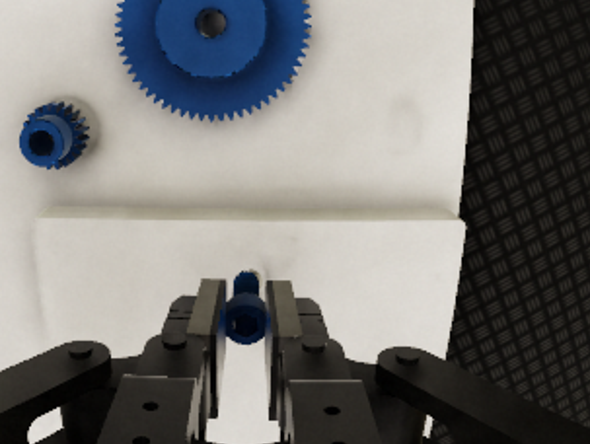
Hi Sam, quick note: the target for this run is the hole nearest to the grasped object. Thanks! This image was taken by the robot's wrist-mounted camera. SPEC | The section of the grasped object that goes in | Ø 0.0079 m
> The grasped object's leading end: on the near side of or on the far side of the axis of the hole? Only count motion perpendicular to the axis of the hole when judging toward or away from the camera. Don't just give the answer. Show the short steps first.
Leading end at [246, 282], hole at [249, 281]
Gap along the axis ≈ 15.3 mm
Pushed straight in, it lands at [245, 263]
Its miss has a component of 18.5 px to the near side
Scale that way ≈ 2.7 px/mm
Offset = 18.5 / 2.7 = 6.9 mm
=> Near side

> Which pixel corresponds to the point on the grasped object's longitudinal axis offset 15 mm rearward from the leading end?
[245, 304]

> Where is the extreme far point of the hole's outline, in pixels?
[249, 293]

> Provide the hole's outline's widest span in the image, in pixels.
27

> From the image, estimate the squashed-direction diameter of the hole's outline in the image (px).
24

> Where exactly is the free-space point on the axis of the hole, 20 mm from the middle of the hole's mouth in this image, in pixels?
[250, 308]

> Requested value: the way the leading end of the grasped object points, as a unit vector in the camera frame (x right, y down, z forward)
[0.00, -0.25, 0.97]

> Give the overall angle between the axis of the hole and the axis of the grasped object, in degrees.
1
